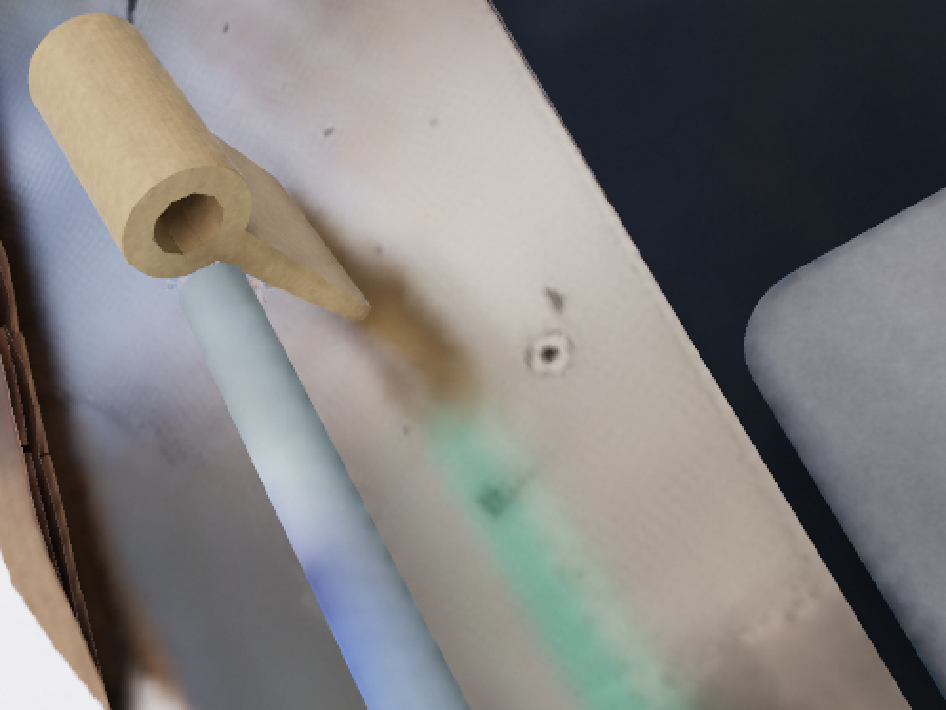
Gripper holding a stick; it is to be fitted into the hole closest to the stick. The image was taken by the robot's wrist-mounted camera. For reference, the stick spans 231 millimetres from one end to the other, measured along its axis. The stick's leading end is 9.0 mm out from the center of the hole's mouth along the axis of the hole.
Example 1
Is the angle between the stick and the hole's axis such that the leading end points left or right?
right

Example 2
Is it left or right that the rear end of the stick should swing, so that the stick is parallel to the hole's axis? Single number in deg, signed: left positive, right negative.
-5

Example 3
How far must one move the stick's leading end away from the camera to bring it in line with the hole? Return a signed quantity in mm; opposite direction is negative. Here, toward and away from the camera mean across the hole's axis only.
-7

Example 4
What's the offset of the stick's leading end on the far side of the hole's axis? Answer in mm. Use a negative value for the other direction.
7

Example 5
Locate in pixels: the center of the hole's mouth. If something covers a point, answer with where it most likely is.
[188, 224]

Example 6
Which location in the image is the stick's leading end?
[212, 288]

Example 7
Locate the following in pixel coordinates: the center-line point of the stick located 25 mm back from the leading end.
[265, 397]

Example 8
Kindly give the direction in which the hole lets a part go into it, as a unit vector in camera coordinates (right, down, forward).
[-0.46, -0.73, 0.49]

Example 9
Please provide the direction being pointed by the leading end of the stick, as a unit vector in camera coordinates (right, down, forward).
[-0.39, -0.78, 0.49]

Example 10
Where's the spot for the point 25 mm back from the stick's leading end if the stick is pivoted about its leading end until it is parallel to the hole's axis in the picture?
[276, 390]

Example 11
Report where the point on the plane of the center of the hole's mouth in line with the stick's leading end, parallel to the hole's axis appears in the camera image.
[191, 256]
